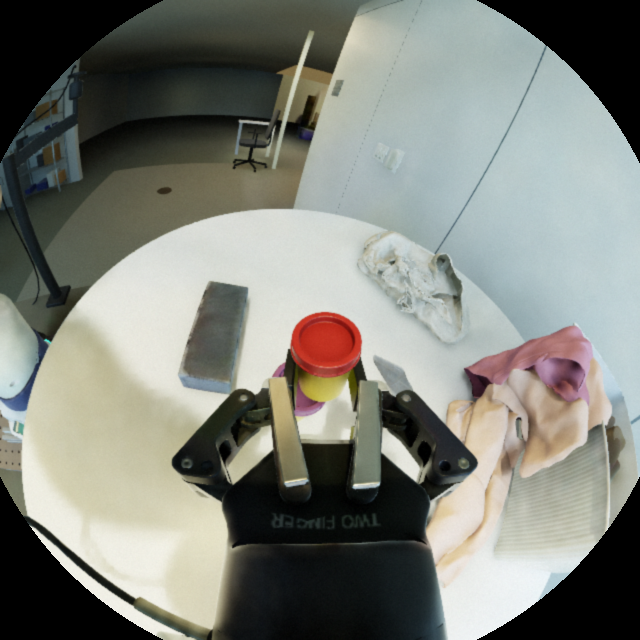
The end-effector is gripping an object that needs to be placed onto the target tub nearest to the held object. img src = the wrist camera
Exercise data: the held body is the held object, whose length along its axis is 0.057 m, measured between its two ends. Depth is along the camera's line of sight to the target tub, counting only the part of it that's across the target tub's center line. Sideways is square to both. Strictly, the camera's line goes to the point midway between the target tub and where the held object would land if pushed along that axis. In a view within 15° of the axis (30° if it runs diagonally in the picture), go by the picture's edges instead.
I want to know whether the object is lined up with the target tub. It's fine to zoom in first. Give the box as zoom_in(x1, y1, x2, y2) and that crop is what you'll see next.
zoom_in(250, 310, 410, 470)
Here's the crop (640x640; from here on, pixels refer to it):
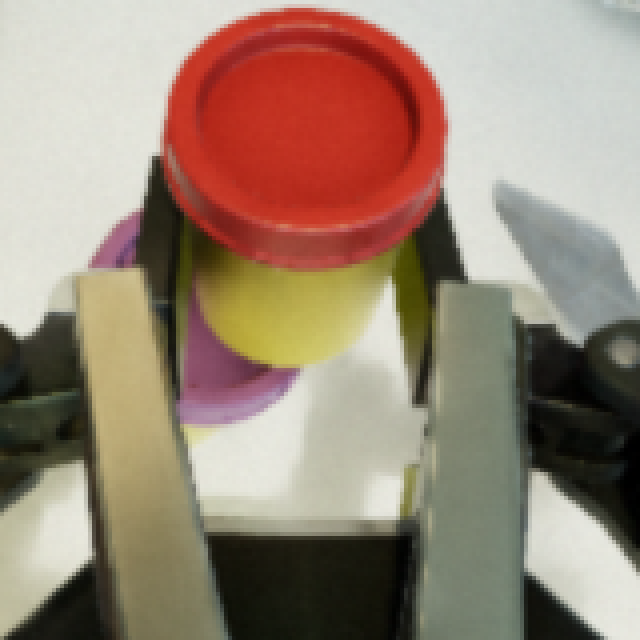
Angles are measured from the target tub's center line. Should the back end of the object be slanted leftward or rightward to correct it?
It should be slanted rightward.
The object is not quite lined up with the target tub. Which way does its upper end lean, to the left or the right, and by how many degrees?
To the left, 13°
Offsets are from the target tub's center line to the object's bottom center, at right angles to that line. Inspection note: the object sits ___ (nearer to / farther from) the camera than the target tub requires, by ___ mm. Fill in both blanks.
Farther from, 7 mm
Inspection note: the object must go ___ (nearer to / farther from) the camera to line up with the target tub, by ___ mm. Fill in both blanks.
Nearer to, 7 mm
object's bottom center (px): x=288, y=284
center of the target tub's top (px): x=206, y=296
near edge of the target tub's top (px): x=146, y=388
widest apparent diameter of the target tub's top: 236 px
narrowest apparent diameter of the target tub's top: 207 px
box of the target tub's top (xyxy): [88, 193, 319, 407]
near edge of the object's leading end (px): x=245, y=359
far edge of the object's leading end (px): x=327, y=214
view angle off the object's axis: 27°
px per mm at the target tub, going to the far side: 4.4
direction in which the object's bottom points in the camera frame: [-0.04, 0.66, 0.75]
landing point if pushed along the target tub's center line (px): x=276, y=301
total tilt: 14°
